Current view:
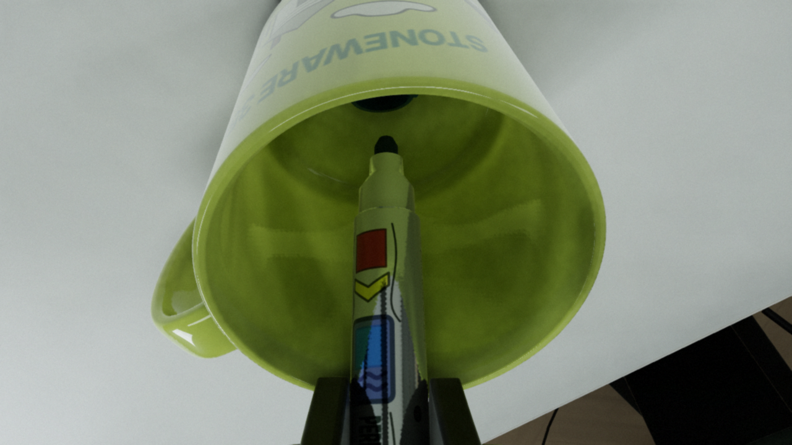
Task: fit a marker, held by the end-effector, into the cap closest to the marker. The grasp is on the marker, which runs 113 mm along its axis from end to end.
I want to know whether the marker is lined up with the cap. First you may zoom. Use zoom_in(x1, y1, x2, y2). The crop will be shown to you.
zoom_in(250, 10, 500, 260)
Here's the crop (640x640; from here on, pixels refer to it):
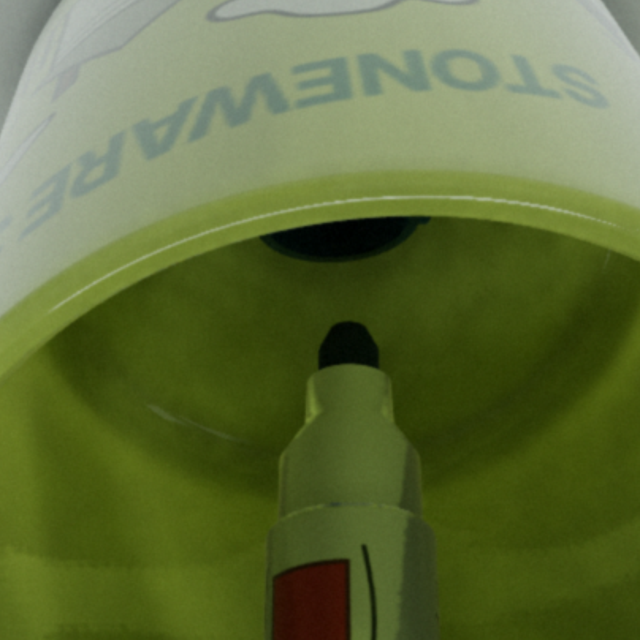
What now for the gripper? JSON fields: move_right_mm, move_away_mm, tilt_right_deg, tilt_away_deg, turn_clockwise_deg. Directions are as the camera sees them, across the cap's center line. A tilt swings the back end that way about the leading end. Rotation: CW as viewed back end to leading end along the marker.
{"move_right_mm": -0.2, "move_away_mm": -3.4, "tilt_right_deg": 3, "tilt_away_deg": 4, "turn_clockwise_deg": 0}
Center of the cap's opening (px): (338, 221)
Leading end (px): (348, 324)
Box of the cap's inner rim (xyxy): [267, 182, 408, 256]
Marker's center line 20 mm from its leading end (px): (350, 494)
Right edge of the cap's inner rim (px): (409, 215)
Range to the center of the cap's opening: 17.2 cm
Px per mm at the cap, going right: 9.4
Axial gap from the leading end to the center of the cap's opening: 0.0106 m
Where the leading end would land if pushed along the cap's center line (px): (341, 237)
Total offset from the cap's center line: 0.0034 m
